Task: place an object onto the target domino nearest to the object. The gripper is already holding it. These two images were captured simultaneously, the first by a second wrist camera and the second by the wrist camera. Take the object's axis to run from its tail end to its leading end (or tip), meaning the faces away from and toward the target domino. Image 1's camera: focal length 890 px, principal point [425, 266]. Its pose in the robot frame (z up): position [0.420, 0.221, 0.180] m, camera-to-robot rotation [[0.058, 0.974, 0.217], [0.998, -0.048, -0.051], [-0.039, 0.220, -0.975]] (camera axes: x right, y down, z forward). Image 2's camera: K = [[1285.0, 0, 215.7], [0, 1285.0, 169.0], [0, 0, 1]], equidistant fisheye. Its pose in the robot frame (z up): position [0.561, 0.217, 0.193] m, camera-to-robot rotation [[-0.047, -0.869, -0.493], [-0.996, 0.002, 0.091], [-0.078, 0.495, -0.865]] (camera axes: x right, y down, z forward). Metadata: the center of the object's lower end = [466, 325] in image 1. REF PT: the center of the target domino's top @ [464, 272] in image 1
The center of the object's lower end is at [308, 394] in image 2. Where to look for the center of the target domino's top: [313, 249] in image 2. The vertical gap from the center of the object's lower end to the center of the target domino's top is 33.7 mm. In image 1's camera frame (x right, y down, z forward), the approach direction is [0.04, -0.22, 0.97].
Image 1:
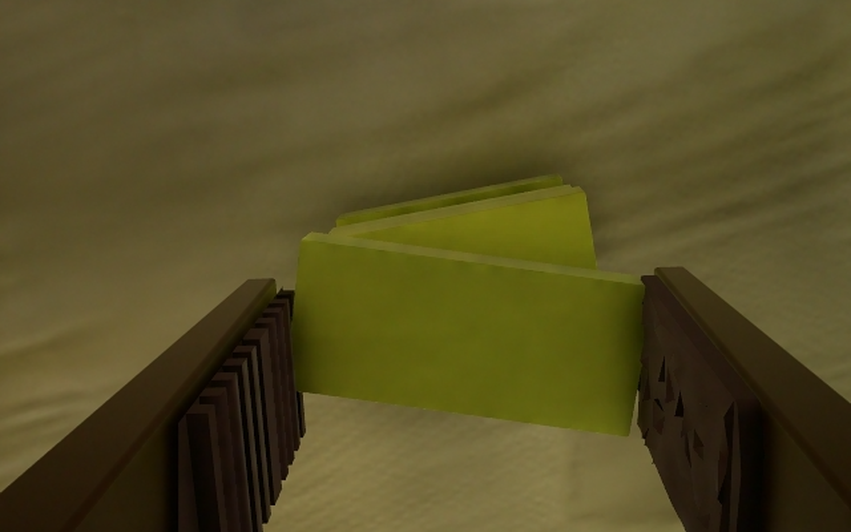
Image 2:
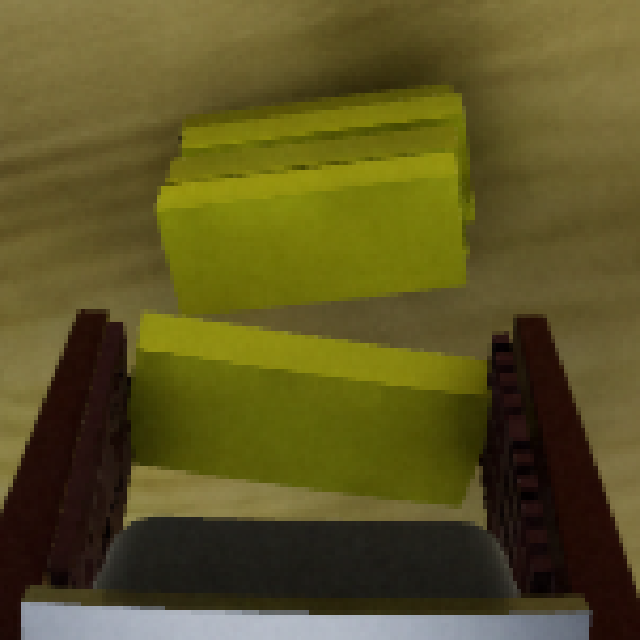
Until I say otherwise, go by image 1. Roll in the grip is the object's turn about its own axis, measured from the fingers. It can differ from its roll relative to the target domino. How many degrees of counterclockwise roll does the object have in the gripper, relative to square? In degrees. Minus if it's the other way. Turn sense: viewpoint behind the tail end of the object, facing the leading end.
-9
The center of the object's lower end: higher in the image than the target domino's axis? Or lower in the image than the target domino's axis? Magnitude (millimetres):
0 mm
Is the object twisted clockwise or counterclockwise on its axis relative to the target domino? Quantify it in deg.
18° clockwise
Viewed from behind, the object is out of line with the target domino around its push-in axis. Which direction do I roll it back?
Counterclockwise
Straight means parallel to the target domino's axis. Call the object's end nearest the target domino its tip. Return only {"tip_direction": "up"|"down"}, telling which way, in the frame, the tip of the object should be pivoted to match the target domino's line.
{"tip_direction": "up"}
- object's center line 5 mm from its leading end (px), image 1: [466, 335]
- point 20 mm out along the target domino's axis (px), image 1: [464, 302]
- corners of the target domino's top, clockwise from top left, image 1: [323, 239], [586, 189], [604, 305], [348, 351]
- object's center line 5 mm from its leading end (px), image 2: [307, 421]
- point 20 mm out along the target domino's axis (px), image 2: [311, 328]
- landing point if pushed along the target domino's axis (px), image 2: [312, 251]
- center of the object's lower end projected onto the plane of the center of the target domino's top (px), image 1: [465, 270]
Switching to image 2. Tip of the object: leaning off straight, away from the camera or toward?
Toward
